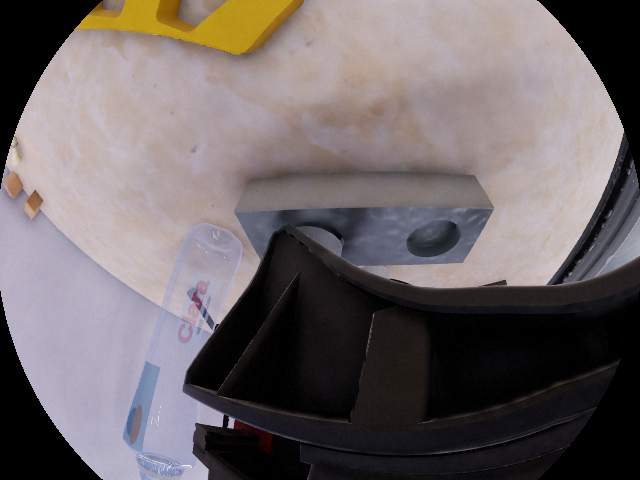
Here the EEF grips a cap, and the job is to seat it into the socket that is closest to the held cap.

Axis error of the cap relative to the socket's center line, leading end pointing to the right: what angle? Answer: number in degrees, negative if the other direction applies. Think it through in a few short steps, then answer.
Leading end at (312, 244)
10 mm back along its center line: (309, 261)
If it were straight, that would be at (310, 260)
The difference has a component of 1.6 px to the left
At about 2.01 px/mm, that's 1.6 / 2.01 = 0.8 mm
Its rear end leans asin(0.8 / 10) = 5° that way, so its leading end points to the right
=> 5
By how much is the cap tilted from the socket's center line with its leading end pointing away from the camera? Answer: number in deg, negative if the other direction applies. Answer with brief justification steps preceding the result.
If it were straight, the cap would be seen about 53° from end-on
It's seen about 57° from end-on
Its rear end leans 57 - 53 = 4° further from the camera, so its leading end points nearer to the camera
=> -4
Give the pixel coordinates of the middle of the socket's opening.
(314, 242)
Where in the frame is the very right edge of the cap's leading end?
(341, 250)
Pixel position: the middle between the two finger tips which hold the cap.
(325, 242)
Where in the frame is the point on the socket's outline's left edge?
(284, 238)
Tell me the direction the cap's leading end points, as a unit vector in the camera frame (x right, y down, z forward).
[0.17, -0.81, 0.57]
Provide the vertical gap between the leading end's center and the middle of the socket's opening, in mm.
1.8
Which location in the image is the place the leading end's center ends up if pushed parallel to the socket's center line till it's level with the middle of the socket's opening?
(313, 242)
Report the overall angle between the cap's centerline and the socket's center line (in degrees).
6
